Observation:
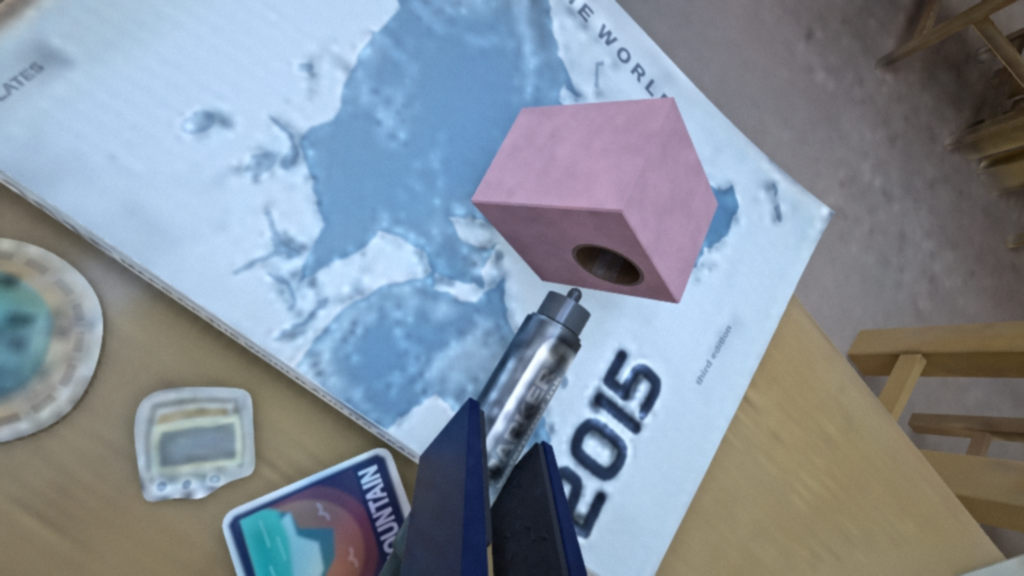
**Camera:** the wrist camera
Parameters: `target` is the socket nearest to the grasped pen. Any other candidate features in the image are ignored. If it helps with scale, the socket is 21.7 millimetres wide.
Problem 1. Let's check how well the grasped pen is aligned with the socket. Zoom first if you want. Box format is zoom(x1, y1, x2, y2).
zoom(430, 210, 730, 510)
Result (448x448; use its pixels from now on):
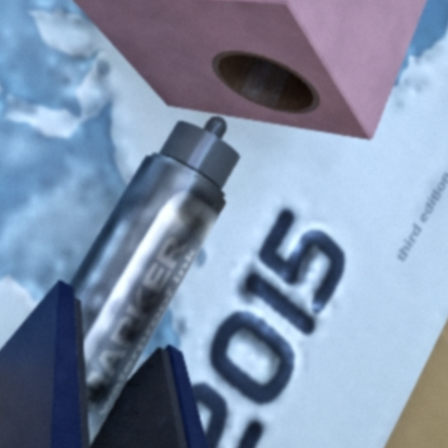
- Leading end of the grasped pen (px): (221, 117)
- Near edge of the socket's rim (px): (274, 63)
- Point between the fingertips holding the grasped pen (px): (84, 363)
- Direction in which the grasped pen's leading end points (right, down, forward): [0.51, -0.84, 0.17]
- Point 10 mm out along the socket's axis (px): (247, 123)
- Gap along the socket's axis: 8 mm
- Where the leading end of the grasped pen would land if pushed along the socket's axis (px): (235, 87)
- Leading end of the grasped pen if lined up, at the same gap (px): (250, 114)
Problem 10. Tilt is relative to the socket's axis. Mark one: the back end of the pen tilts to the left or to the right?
left
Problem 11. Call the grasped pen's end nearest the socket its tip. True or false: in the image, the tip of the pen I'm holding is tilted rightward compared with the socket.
True
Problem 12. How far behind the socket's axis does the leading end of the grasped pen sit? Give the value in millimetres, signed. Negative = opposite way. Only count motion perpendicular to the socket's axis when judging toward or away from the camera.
9
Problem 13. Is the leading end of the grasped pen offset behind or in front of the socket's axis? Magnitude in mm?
Behind, 9 mm
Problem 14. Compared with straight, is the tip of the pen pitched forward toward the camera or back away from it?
The tip is pitched forward toward the camera.
